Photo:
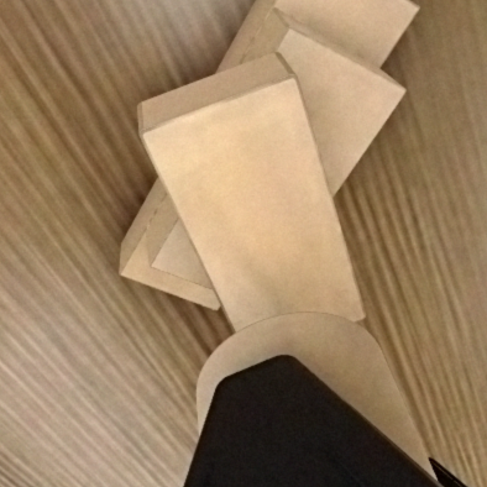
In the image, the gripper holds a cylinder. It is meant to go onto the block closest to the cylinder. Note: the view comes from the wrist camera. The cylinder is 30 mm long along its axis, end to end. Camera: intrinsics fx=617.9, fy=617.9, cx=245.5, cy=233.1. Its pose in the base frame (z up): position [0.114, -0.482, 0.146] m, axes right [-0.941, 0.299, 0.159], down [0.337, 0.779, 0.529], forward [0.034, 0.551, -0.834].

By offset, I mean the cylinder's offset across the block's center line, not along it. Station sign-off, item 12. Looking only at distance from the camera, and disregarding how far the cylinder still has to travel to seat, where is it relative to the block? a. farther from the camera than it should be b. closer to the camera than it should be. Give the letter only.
a
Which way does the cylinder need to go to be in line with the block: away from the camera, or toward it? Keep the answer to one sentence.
It needs to go toward the camera.
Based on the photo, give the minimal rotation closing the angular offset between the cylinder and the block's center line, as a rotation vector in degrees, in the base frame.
[0, -2, 0]
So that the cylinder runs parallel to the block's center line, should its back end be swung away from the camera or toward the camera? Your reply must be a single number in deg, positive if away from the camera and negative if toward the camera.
0
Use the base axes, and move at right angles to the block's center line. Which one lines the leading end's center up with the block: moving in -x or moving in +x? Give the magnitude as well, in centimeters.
-x, 0.4 cm
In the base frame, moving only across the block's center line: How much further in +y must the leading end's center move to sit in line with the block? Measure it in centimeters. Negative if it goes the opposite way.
-0.3
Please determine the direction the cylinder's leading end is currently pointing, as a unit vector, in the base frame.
[-0.04, 0.00, -1.00]
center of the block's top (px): (267,236)
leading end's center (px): (290,382)
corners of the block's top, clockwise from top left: (138,130), (299,70), (366,318), (243,362)
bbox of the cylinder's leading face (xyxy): [196, 309, 382, 444]
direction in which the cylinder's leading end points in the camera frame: [-0.12, -0.54, 0.83]
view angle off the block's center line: 34 degrees
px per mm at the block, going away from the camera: 4.1
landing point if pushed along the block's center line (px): (252,254)
